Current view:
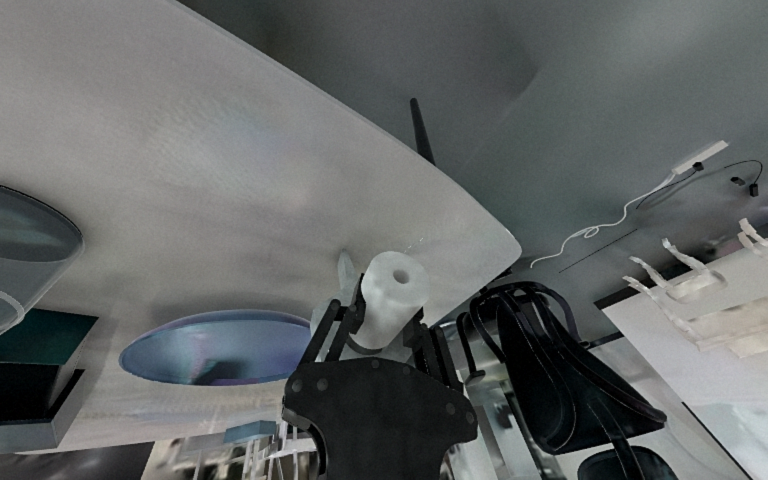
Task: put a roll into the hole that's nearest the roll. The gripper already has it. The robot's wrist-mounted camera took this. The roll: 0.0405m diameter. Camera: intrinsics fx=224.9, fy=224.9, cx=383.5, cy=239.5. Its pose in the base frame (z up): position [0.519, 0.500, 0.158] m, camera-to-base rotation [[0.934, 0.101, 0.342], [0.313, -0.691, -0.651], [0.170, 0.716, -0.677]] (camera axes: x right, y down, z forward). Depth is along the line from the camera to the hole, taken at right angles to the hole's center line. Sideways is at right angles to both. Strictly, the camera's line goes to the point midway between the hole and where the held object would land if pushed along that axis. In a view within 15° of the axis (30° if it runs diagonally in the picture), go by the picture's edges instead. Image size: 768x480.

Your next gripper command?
It's lined up and straight, so push it straight in.
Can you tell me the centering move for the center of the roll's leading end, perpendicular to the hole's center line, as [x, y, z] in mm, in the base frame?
[-0.4, 0.0, -0.5]
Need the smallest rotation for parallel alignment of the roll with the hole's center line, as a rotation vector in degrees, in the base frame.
[0, 0, 1]
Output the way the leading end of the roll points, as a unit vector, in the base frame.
[-0.03, -1.00, 0.01]
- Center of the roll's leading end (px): (370, 322)
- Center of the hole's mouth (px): (367, 327)
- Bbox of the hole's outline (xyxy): [340, 303, 392, 355]
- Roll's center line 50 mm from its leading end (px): (394, 286)
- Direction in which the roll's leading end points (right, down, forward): [-0.34, 0.69, 0.64]
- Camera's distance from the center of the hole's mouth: 19.3 cm
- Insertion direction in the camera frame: [-0.31, 0.69, 0.65]
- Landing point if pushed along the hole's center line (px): (367, 327)
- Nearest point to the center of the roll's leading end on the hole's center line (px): (370, 322)
